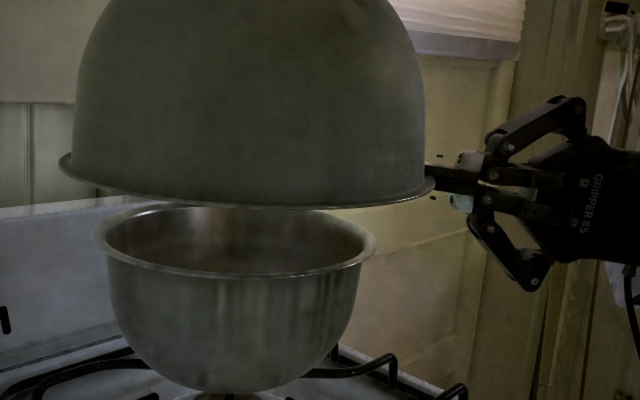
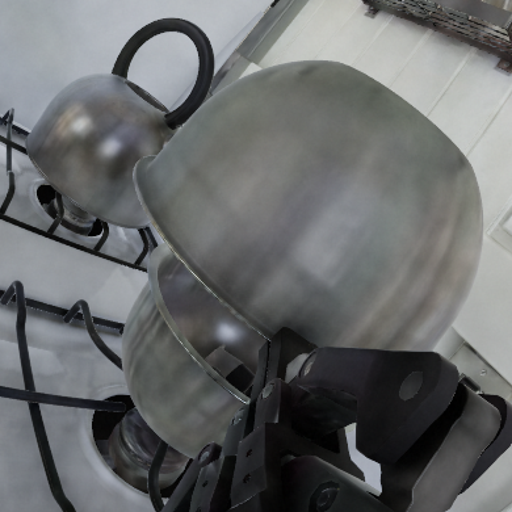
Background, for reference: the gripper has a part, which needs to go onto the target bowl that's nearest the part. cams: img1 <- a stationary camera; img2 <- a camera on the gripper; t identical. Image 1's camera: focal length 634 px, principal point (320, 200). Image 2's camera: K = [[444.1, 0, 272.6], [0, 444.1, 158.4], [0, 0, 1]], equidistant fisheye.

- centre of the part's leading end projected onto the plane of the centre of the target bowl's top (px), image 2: (240, 316)
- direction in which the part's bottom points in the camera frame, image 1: [-0.07, 0.97, 0.22]
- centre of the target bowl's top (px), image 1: (238, 230)
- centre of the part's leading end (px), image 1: (252, 167)
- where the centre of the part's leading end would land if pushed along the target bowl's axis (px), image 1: (249, 239)
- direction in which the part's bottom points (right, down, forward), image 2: [-0.61, 0.79, 0.08]
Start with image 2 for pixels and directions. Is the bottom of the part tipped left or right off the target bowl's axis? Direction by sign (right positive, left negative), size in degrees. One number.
0
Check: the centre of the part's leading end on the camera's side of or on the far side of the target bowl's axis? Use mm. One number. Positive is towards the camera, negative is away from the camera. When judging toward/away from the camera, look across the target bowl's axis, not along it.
+11.3
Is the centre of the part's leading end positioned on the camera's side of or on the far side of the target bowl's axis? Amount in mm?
camera's side, 11.3 mm
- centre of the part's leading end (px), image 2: (283, 266)
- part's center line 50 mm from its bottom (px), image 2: (335, 203)
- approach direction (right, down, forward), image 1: [-0.07, 0.98, 0.21]
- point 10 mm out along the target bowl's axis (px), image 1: (239, 215)
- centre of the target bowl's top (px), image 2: (264, 328)
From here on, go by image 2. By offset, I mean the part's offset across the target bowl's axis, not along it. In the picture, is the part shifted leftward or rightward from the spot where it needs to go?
It's shifted leftward.
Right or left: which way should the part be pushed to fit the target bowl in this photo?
It should be pushed to the right.
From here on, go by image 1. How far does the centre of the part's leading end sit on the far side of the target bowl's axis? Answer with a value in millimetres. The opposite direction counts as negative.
-19.2
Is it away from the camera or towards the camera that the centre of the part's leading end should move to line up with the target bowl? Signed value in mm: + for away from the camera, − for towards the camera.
+19.2
